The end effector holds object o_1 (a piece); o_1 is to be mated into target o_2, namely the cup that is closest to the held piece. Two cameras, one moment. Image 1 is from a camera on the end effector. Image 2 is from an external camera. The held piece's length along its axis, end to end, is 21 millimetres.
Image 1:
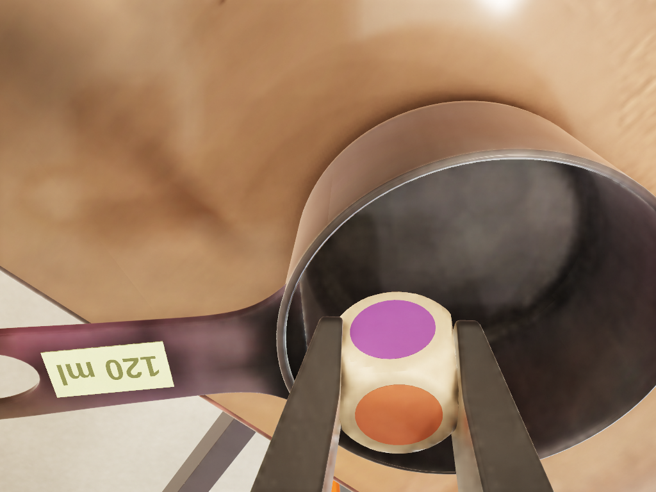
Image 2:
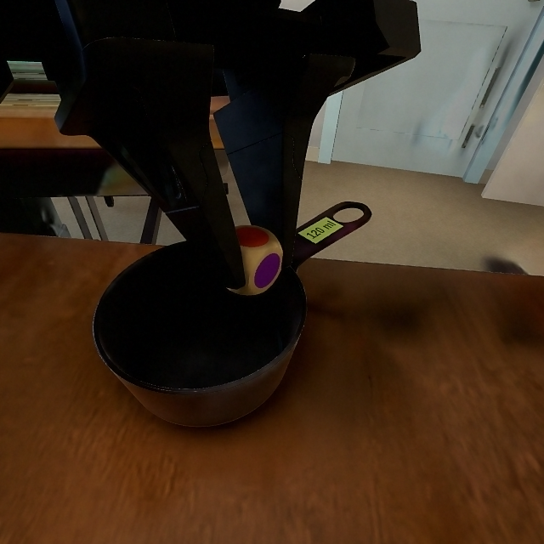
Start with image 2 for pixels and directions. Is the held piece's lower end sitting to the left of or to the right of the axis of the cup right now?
Right
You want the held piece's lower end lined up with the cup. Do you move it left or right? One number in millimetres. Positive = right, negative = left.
-17.6
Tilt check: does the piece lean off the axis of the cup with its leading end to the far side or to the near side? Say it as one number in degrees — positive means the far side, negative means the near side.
-5.7
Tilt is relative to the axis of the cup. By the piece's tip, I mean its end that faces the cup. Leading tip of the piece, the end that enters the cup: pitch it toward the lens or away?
Away
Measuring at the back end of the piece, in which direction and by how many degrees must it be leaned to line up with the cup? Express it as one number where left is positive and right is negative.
+3.3°
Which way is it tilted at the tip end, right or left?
left
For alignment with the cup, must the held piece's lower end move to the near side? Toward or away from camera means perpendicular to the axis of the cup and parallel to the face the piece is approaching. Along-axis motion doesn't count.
Yes
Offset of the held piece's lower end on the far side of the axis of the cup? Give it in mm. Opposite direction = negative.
7.1
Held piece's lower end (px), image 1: x=395, y=332
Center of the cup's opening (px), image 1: x=486, y=337
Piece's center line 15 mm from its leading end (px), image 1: x=398, y=388
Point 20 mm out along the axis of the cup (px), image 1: x=513, y=409
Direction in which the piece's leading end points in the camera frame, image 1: [0.05, -0.58, 0.82]
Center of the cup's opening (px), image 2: x=204, y=298
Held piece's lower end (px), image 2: x=246, y=280
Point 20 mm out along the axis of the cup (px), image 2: x=200, y=260
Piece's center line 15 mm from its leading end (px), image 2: x=248, y=250
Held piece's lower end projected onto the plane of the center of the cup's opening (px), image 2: x=246, y=283
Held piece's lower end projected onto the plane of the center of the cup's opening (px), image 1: x=394, y=326
